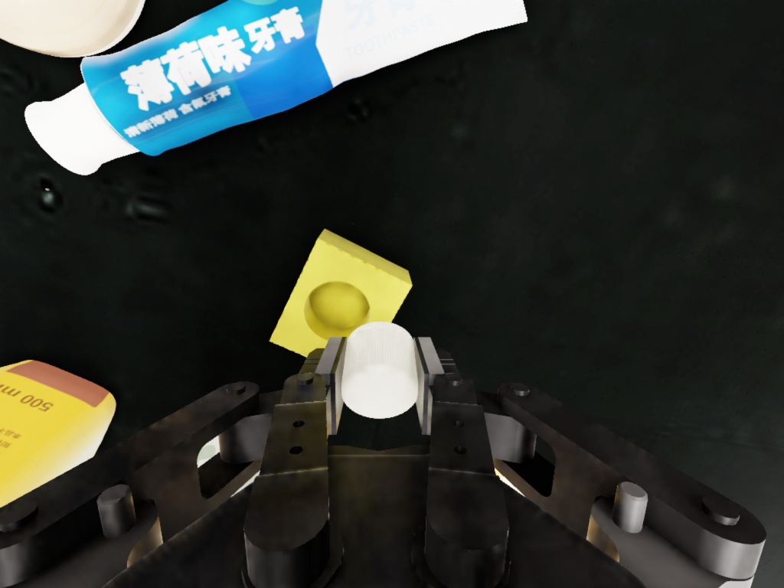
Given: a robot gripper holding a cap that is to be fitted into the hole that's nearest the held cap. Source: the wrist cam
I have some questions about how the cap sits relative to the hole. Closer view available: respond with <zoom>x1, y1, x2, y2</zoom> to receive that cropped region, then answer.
<zoom>300, 250, 520, 470</zoom>
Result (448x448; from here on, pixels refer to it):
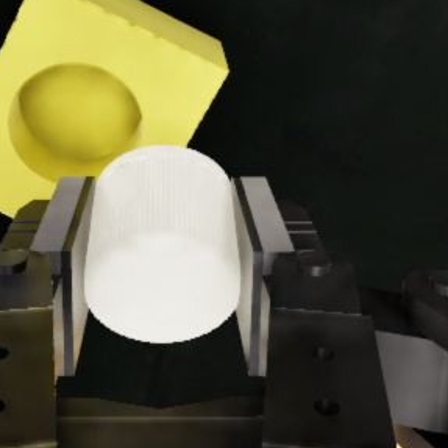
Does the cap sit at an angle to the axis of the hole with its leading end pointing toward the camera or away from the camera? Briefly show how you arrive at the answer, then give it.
If it were straight, the cap would be seen about 28° from end-on
It's seen about 42° from end-on
Its back end leans 42 - 28 = 14° away from the camera, so its leading end points toward the camera
So: Toward
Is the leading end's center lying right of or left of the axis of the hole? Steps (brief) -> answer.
Leading end at (163, 199), hole at (75, 126)
Gap along the axis ≈ 22.4 mm
Pushed straight in, it lands at (162, 154)
Its miss has a component of 89.0 px right
Scale that way ≈ 4.3 px/mm
Offset = 89.0 / 4.3 = 20.7 mm
So: Right
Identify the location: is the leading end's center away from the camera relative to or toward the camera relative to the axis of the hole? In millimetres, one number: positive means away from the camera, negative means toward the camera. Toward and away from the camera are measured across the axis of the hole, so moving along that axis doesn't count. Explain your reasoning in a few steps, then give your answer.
Leading end at (163, 199), hole at (75, 126)
Gap along the axis ≈ 22.4 mm
Pushed straight in, it lands at (162, 154)
Its miss has a component of 19.3 px away from the camera
Scale that way ≈ 3.92 px/mm
Offset = 19.3 / 3.92 = 4.9 mm
So: 4.9
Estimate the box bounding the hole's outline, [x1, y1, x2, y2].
[8, 62, 142, 186]
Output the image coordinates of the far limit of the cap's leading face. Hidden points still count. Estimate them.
(155, 249)
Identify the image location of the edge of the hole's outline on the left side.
(7, 119)
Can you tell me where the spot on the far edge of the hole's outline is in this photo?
(70, 186)
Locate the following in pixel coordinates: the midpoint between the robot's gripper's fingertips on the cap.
(162, 234)
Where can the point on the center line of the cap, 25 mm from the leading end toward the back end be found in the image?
(162, 292)
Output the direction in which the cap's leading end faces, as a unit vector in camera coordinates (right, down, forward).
[-0.02, -0.55, 0.84]
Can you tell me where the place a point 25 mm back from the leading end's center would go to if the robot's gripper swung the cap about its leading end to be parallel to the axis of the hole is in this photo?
(165, 267)
